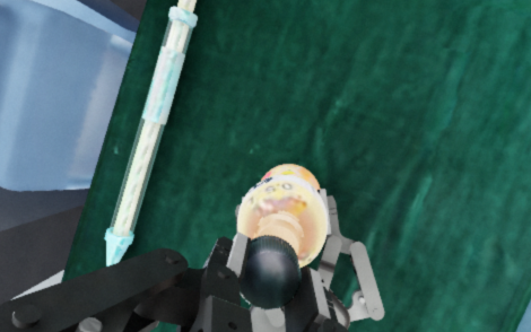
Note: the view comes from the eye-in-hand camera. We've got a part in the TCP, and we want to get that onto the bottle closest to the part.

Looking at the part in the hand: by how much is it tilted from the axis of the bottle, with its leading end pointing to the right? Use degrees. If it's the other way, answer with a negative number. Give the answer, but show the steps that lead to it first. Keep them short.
Leading end at (267, 264)
10 mm back along its center line: (268, 273)
If it were straight, that would be at (265, 272)
The difference has a component of 3.0 px to the right
At about 2.2 px/mm, that's 3.0 / 2.2 = 1.4 mm
Its rear end leans asin(1.4 / 10) = 8° that way, so its leading end points to the left
So: -8
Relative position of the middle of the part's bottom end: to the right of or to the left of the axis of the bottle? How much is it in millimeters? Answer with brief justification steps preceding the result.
Leading end at (267, 264), bottle at (276, 247)
Gap along the axis ≈ 27.4 mm
Pushed straight on, it lands at (272, 247)
Its miss has a component of 4.0 px to the left
Scale that way ≈ 1.8 px/mm
Offset = 4.0 / 1.8 = 2.2 mm
So: left, 2.2 mm
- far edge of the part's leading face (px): (260, 293)
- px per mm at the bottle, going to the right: 1.8
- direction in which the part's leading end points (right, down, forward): [-0.01, -0.12, 0.99]
